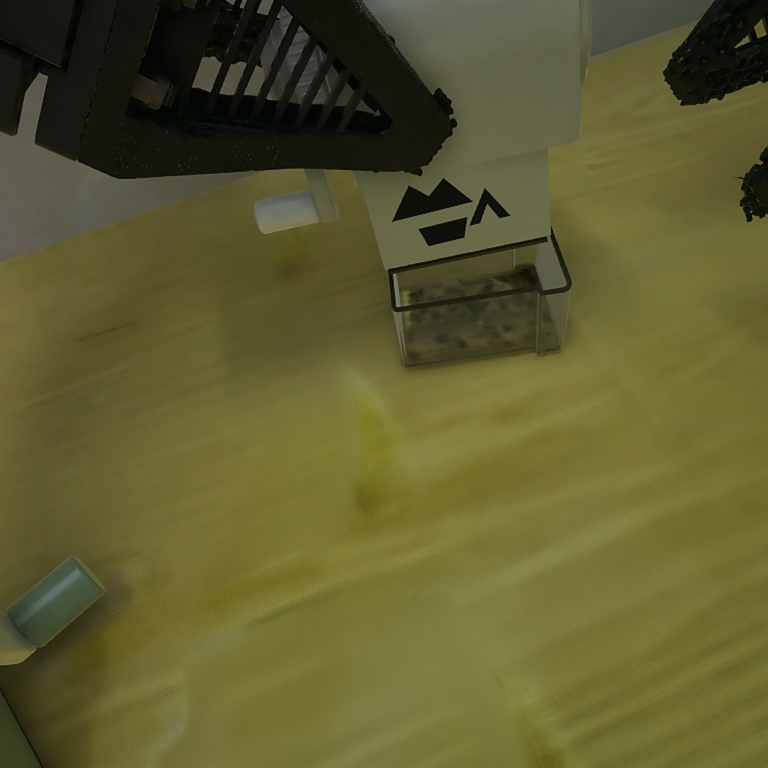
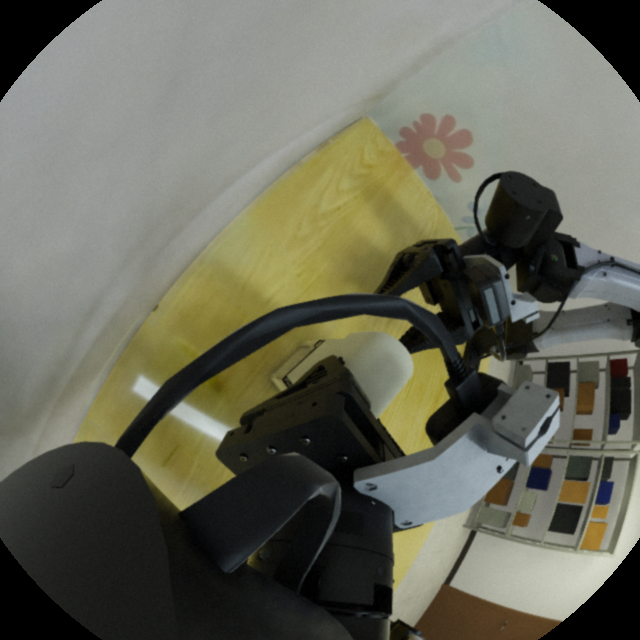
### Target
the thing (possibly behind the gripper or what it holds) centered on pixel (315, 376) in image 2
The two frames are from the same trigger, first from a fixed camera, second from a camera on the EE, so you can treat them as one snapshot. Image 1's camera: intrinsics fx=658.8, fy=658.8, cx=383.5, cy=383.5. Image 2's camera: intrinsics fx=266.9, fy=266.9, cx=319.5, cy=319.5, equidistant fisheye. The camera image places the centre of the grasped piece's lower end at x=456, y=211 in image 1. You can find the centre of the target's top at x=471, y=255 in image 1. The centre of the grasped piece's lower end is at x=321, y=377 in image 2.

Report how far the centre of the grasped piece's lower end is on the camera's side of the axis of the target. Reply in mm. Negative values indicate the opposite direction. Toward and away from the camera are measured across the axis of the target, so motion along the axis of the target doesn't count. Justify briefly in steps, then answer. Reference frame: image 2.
Image 2: leading end at x=321, y=377, target at x=315, y=376
Image 1: leading end at x=456, y=211, target at x=471, y=255
Let g be the gap along the axis, d the offset away from image 2's camera, and s the offset downward in image 2
s ≈ 0.3 mm
In image 2 it looks 5.0 mm out along the axis: 0.55 g + 0.83 d = 5.0
In image 1 it looks 14.1 mm out along the axis: 0.78 g - 0.43 d - 0.45 s = 14.1
Solving: g = 15.8 mm, d = -4.4 mm
Final answer: 4.4

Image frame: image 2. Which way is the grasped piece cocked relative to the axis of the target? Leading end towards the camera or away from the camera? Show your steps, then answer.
If it were straight, the grasped piece would be seen about 35° from end-on
It's seen about 33° from end-on
Its back end leans 35 - 33 = 2° towards the camera, so its leading end points away from the camera
Final answer: away

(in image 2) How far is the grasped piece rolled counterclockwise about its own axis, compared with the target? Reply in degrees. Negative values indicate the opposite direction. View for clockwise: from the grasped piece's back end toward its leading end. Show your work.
Across its leading end, its midline runs from x=301, y=396 to x=339, y=359
Matched to the target, that would run from x=301, y=396 to x=338, y=359
So it's rolled about 0°
Final answer: 0

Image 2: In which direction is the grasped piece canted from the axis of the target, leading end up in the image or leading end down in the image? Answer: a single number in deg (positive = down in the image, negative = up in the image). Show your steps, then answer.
Leading end at x=321, y=377
50 mm back along its center line: x=357, y=384
If it were straight, that would be at x=360, y=382
The difference has a component of 2.0 px down in the image
At about 1.37 px/mm, that's 2.0 / 1.37 = 1.5 mm
Its back end leans asin(1.5 / 50) = 2° that way, so its leading end points up in the image
Final answer: -2
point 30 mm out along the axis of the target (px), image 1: x=465, y=175
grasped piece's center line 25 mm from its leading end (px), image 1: x=445, y=139
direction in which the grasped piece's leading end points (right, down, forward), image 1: [0.21, 0.64, 0.73]
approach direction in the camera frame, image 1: [0.17, 0.64, 0.75]
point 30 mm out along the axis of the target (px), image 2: x=335, y=379
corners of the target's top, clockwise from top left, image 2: x=279, y=377, x=321, y=337, x=346, y=374, x=309, y=415
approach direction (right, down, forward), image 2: [-0.56, 0.10, 0.82]
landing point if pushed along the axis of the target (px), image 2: x=311, y=376
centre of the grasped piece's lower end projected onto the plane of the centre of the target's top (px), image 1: x=460, y=251

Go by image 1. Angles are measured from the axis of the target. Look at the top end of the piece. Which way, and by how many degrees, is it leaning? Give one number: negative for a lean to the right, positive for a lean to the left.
+3°

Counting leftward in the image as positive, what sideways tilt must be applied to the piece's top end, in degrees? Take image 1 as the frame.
-3°
